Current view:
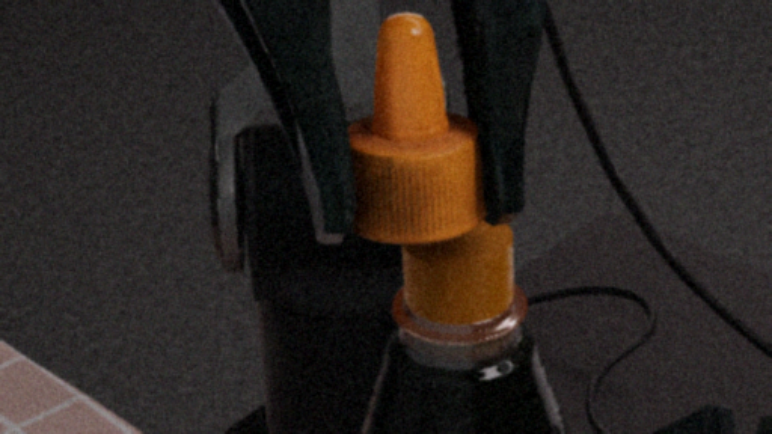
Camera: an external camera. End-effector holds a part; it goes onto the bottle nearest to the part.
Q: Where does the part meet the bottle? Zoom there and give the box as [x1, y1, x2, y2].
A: [240, 0, 660, 420]
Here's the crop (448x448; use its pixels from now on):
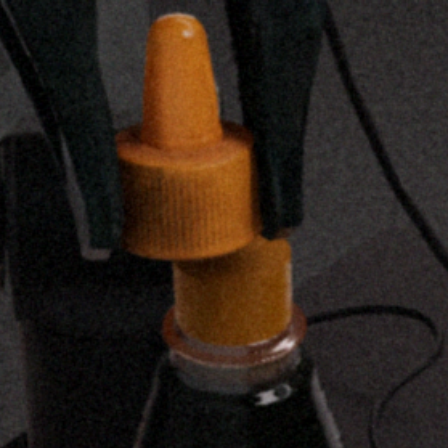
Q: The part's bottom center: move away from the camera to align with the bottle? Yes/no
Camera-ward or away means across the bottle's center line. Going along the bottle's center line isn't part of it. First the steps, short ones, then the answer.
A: Bottom at [186, 229], bottle at [231, 252]
Gap along the axis ≈ 12.4 mm
Pushed straight on, it lands at [188, 280]
Its miss has a component of 26.8 px toward the camera
Scale that way ≈ 2.51 px/mm
Offset = 26.8 / 2.51 = 10.7 mm
So: Yes
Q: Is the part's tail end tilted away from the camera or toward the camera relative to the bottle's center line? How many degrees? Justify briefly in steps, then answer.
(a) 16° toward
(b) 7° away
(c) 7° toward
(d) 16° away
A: Bottom at [186, 229]
30 mm back along its center line: [180, 92]
If it were straight, that would be at [181, 100]
The difference has a component of 8.9 px away from the camera
At about 2.3 px/mm, that's 8.9 / 2.3 = 3.9 mm
Its tail end leans asin(3.9 / 30) = 7° that way, so its bottom points toward the camera
So: b
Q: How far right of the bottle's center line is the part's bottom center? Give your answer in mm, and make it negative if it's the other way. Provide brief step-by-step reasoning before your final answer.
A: Bottom at [186, 229], bottle at [231, 252]
Gap along the axis ≈ 12.4 mm
Pushed straight on, it lands at [188, 280]
Its miss has a component of 43.9 px left
Scale that way ≈ 4.73 px/mm
Offset = 43.9 / 4.73 = 9.3 mm
So: -9.3
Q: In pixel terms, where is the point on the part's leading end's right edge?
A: [263, 226]
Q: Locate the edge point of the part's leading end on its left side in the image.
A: [109, 232]
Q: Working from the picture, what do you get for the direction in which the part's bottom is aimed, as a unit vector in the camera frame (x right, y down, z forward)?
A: [0.05, 0.92, 0.40]
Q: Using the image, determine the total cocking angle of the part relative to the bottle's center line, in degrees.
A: 7°
